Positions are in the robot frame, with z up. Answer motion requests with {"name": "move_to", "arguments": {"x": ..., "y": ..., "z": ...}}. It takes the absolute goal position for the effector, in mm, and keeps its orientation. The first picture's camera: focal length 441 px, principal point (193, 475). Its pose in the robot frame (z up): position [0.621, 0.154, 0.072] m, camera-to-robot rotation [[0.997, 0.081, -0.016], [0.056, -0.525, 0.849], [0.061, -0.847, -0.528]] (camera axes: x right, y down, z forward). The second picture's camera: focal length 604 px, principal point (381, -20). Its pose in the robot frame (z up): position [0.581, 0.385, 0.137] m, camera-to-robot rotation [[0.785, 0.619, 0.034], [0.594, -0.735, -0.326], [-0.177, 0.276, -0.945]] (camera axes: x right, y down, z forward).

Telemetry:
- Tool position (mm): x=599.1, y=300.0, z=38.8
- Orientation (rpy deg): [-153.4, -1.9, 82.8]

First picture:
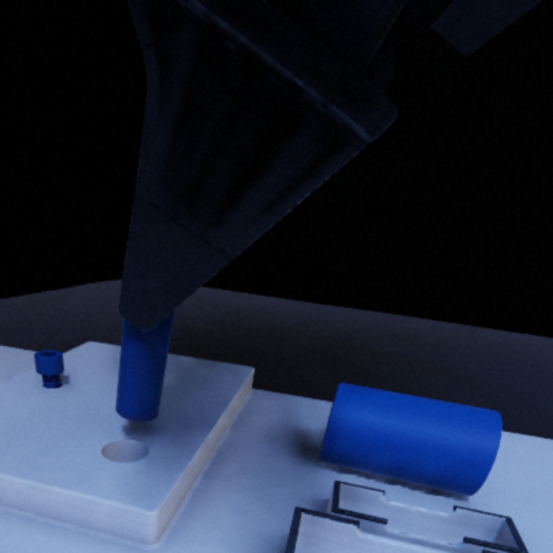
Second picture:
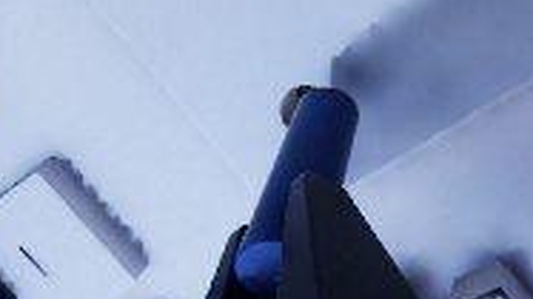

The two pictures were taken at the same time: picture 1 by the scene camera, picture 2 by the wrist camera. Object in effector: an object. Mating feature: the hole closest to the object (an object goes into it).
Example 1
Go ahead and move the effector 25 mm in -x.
{"name": "move_to", "arguments": {"x": 574.1, "y": 300.0, "z": 38.8}}
